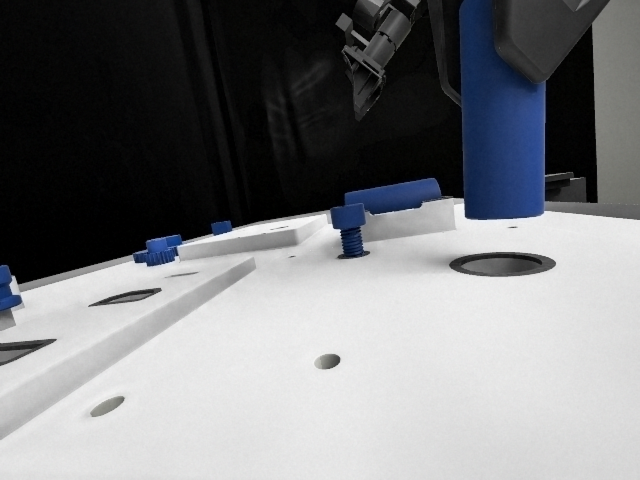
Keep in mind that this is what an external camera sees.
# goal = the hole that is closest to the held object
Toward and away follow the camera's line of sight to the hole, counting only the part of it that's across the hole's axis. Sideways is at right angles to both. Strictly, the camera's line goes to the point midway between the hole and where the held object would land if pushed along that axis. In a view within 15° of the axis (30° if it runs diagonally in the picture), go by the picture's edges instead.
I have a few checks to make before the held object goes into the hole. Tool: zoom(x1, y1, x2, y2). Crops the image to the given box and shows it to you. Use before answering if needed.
zoom(320, 40, 630, 350)
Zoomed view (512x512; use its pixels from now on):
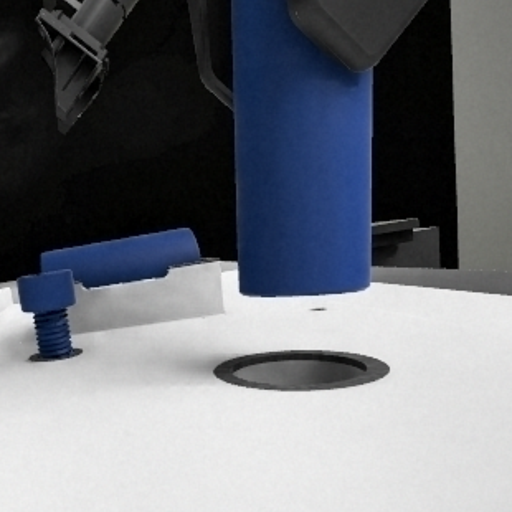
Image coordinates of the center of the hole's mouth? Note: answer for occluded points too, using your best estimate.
(293, 367)
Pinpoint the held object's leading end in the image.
(300, 292)
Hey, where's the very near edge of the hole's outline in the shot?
(294, 385)
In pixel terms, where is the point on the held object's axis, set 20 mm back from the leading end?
(298, 152)
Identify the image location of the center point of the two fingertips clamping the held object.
(275, 71)
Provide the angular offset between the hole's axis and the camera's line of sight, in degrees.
74
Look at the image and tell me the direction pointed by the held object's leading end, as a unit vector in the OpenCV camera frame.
[0.09, 0.99, 0.12]
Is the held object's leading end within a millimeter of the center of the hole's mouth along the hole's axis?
no
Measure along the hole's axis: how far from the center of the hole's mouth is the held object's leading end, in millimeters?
11.0 mm
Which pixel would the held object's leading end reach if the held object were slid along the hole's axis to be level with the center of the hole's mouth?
(306, 364)
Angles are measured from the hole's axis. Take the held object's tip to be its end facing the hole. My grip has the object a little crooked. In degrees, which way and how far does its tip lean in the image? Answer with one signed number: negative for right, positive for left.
3°
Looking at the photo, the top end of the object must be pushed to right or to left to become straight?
left
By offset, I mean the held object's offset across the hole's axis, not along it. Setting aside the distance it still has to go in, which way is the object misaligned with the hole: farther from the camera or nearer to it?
Farther
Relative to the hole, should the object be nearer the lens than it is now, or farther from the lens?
Nearer
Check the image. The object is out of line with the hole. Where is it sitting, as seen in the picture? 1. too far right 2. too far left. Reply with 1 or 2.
1
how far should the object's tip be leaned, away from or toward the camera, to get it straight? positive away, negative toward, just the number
+3°
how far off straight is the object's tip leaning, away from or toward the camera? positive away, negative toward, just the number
-3°
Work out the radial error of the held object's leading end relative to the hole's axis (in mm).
2.4
